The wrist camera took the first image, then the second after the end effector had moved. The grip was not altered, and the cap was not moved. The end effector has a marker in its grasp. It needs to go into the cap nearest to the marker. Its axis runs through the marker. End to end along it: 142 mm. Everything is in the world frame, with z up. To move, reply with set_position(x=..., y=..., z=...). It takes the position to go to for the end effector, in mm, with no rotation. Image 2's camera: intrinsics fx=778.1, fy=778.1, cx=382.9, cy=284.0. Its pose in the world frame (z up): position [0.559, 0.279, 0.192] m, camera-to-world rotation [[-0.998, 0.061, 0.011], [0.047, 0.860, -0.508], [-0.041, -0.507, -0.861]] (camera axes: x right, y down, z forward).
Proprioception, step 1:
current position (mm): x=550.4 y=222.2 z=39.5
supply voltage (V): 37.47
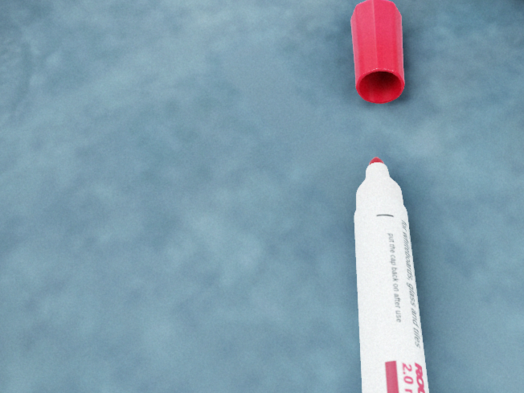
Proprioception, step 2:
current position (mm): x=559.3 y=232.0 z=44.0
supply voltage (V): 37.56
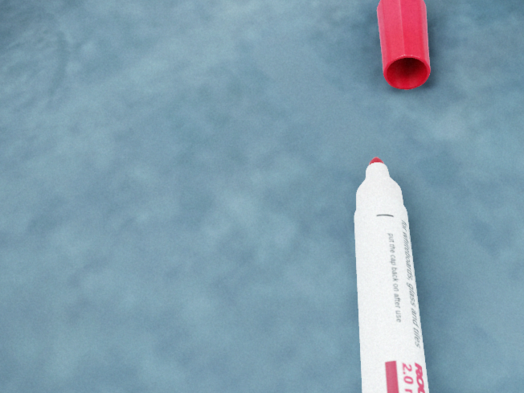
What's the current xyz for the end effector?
x=559.3 y=232.0 z=44.0
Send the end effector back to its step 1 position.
set_position(x=550.4, y=222.2, z=39.5)
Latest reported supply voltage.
37.56 V
